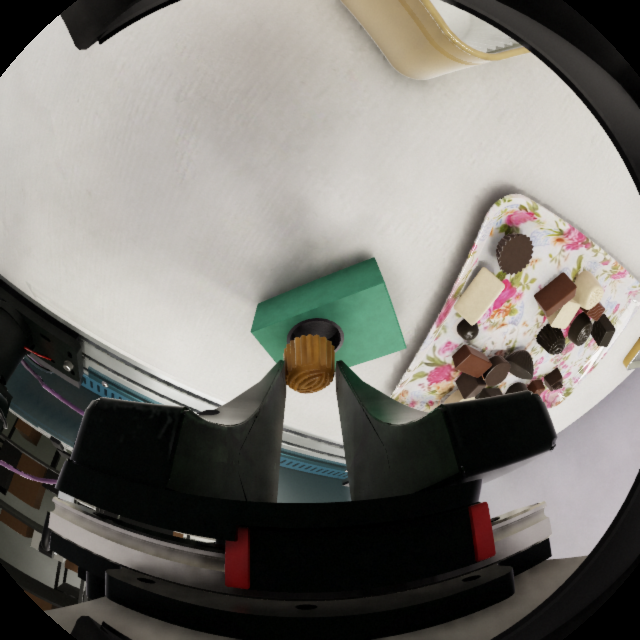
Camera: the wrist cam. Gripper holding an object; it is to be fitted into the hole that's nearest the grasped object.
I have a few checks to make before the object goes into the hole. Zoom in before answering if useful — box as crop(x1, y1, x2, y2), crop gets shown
crop(260, 300, 380, 420)
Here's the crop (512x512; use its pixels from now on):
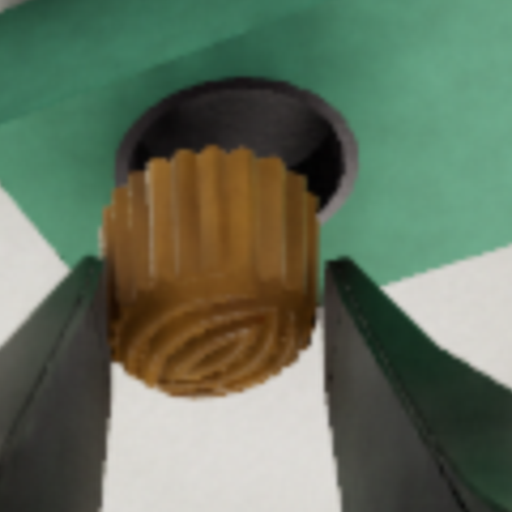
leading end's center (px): (209, 223)
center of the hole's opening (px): (236, 172)
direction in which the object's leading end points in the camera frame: [-0.04, -0.64, 0.77]
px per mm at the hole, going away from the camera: 5.2
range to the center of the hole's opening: 16.4 cm
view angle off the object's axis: 46 degrees

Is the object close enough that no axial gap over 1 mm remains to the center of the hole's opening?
no
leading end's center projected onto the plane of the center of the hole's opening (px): (209, 171)
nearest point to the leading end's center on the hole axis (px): (236, 224)

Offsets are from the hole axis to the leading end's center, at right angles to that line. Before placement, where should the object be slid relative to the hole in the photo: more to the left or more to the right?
It should be slid more to the right.

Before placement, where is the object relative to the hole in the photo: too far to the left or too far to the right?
It's too far to the left.

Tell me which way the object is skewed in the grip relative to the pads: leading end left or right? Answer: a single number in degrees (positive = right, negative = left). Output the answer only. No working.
0

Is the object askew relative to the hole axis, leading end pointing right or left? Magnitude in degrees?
1 degree left
